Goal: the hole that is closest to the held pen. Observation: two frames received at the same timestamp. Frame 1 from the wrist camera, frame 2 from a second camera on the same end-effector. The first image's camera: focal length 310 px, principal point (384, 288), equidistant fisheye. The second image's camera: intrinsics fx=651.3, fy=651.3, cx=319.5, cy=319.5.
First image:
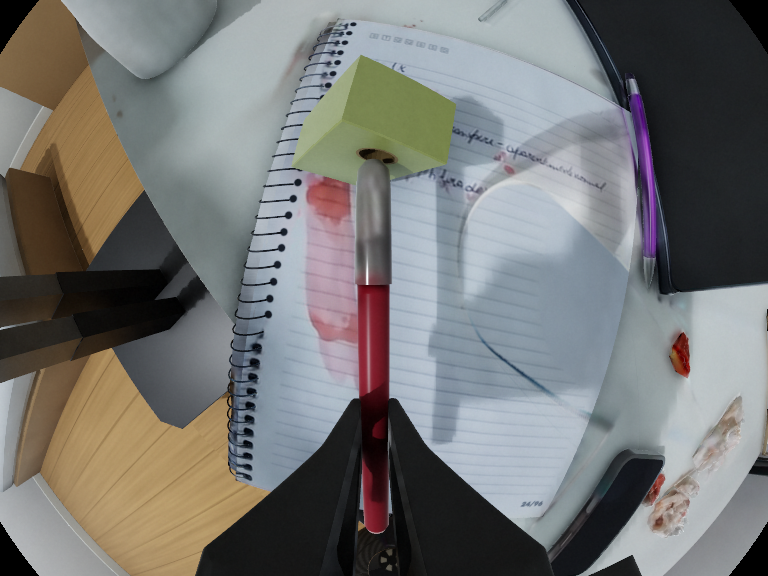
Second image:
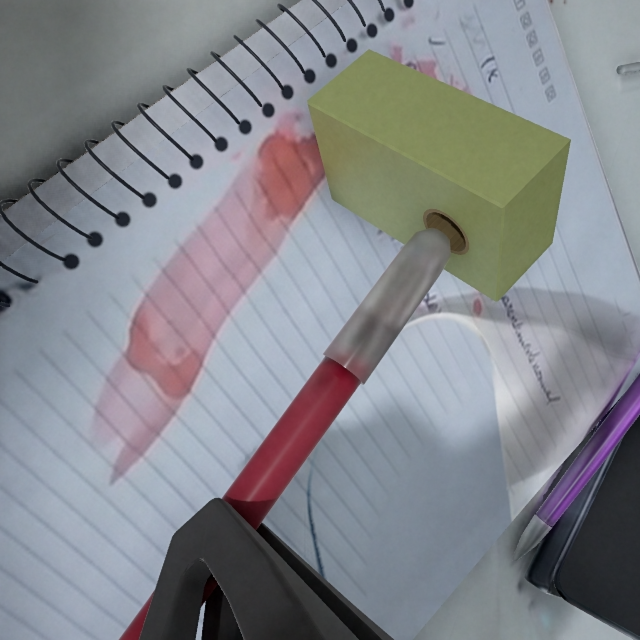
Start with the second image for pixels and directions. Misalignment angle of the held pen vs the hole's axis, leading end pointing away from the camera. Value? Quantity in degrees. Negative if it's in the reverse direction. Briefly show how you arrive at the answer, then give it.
If it were straight, the held pen would be seen about 62° from end-on
It's seen about 69° from end-on
Its tail end leans 69 - 62 = 7° away from the camera, so its leading end points toward the camera
So: -7

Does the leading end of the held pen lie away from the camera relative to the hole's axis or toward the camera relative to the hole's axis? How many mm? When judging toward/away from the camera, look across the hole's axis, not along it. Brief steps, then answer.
The second image: leading end at (440, 233), hole at (445, 232)
The first image: leading end at (373, 160), hole at (376, 156)
Let g be the gap along the axis, d the offset away from the second image's camera, and s the offset downward in the second image
s ≈ -0.5 mm
In the second image it looks 1.1 mm out along the axis: 0.88 g + 0.47 d = 1.1
In the first image it looks -0.8 mm across the axis (right is positive): 0.61 d + 0.79 s = -0.8
Solving: g = 1.6 mm, d = -0.7 mm
So: 0.7 mm toward

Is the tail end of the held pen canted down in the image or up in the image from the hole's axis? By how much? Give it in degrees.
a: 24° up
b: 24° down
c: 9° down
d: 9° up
c
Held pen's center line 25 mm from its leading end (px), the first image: (373, 234)
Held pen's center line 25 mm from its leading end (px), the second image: (381, 316)
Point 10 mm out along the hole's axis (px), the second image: (418, 258)
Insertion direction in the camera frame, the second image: [0.69, -0.67, 0.26]
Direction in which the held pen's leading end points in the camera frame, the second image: [0.59, -0.80, 0.15]
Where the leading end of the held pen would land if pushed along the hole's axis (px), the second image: (445, 229)
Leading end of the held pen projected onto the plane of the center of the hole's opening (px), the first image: (374, 155)
